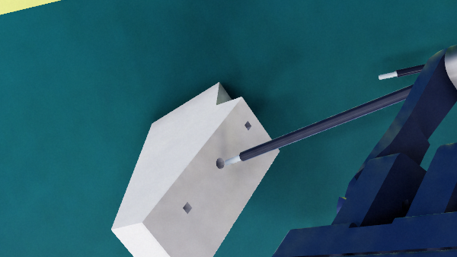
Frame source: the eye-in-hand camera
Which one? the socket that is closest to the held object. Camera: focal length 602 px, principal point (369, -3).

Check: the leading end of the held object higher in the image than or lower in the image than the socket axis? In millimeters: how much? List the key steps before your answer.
Leading end at (226, 162), socket at (220, 163)
Gap along the axis ≈ 2.1 mm
Pushed straight in, it lands at (223, 163)
Its miss has a component of 1.1 px down in the image
Scale that way ≈ 2.37 px/mm
Offset = 1.1 / 2.37 = 0.5 mm
So: lower, 0.5 mm
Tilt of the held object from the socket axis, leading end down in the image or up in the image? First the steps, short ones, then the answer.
Leading end at (226, 162)
50 mm back along its center line: (314, 128)
If it were straight, that would be at (317, 137)
The difference has a component of 9.5 px up in the image
At about 2.6 px/mm, that's 9.5 / 2.6 = 3.7 mm
Its back end leans asin(3.7 / 50) = 4° that way, so its leading end points down in the image
So: down
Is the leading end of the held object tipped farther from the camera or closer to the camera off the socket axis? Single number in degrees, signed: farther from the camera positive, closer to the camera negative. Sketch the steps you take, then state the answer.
Leading end at (226, 162)
50 mm back along its center line: (314, 128)
If it were straight, that would be at (317, 137)
The difference has a component of 0.6 px closer to the camera
At about 1.55 px/mm, that's 0.6 / 1.55 = 0.4 mm
Its back end leans asin(0.4 / 50) = 0° that way
So: 0
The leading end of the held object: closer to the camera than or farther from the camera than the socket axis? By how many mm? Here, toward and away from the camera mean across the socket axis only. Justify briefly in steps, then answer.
Leading end at (226, 162), socket at (220, 163)
Gap along the axis ≈ 2.1 mm
Pushed straight in, it lands at (223, 163)
Its miss has a component of 2.8 px farther from the camera
Scale that way ≈ 1.73 px/mm
Offset = 2.8 / 1.73 = 1.6 mm
So: farther, 1.6 mm
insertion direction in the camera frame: [-0.82, 0.33, 0.47]
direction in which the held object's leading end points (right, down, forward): [-0.80, 0.39, 0.46]
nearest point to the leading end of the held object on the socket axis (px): (223, 162)
